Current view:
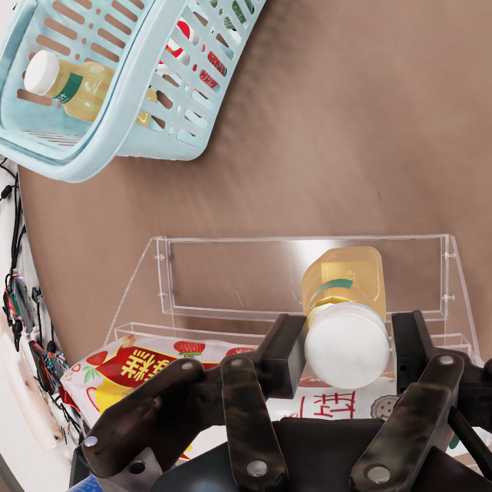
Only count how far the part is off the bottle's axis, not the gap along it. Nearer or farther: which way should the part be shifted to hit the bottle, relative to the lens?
Farther

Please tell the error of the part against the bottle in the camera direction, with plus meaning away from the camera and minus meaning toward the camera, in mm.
-2.6 mm

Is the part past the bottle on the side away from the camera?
No

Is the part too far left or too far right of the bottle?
right
